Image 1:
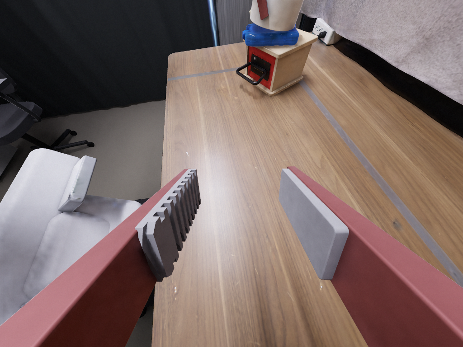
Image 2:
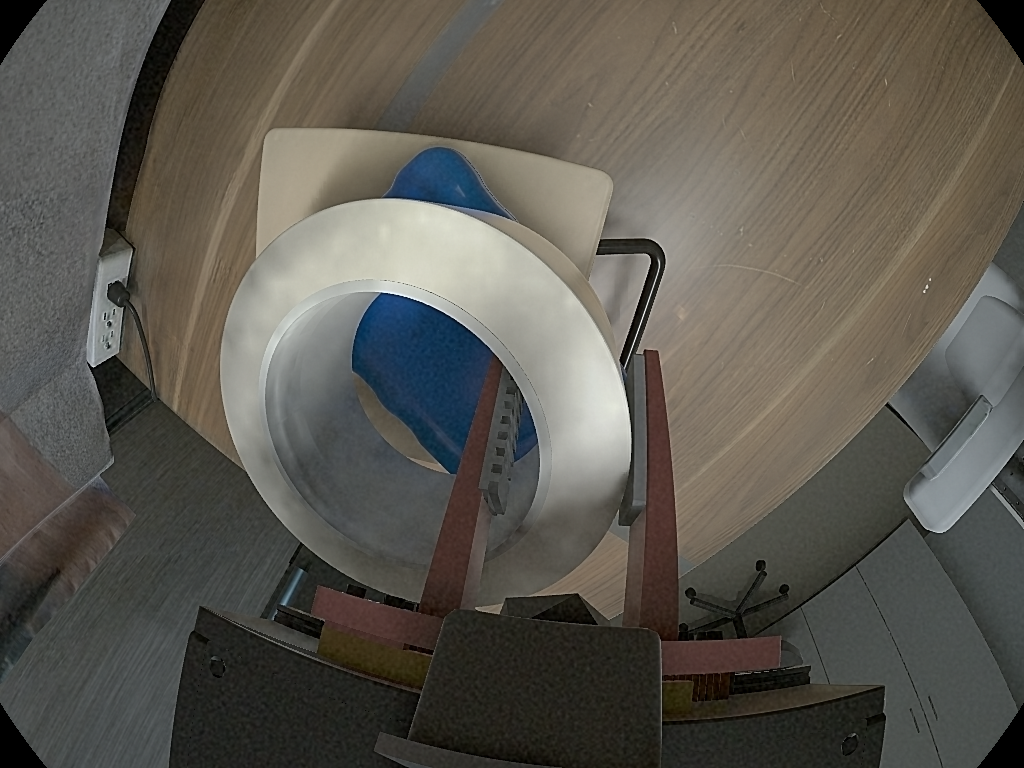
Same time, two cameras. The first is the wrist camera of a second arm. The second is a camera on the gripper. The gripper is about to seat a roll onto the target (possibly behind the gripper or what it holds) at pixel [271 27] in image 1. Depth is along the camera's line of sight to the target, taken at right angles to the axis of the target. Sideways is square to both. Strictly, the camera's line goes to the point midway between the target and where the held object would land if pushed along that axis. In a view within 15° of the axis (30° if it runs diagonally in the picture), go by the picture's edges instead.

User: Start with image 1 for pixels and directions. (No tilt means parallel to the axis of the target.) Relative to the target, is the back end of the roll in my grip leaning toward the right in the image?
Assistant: Yes
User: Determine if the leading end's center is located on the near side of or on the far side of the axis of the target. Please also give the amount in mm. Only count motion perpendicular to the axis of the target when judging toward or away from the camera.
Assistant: 5.6 mm to the far side
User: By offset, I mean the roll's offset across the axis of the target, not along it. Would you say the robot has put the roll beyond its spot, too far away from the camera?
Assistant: Yes
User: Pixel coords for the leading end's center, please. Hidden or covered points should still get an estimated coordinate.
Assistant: x=271, y=21
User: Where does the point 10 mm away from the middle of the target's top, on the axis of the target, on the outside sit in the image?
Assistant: x=272, y=21
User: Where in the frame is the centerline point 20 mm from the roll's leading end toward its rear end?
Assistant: x=274, y=9
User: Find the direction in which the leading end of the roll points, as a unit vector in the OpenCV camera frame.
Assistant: [-0.10, 0.46, 0.88]
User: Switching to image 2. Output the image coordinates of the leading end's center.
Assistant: x=448, y=383
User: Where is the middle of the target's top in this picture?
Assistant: x=464, y=362
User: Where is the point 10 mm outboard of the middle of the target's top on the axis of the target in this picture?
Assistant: x=458, y=374
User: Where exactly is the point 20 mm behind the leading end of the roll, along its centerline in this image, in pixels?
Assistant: x=427, y=406
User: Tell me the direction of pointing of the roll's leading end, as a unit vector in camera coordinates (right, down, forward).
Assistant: [0.18, -0.35, 0.92]
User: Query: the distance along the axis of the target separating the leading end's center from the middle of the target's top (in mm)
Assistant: 9.3
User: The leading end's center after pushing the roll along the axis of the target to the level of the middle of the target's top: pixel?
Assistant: x=453, y=372
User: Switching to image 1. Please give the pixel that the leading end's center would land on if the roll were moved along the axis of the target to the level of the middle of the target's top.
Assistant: x=271, y=26
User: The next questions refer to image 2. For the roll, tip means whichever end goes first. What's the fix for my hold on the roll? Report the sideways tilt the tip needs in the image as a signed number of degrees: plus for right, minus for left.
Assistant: -8°
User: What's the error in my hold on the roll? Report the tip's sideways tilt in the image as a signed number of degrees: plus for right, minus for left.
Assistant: 8°
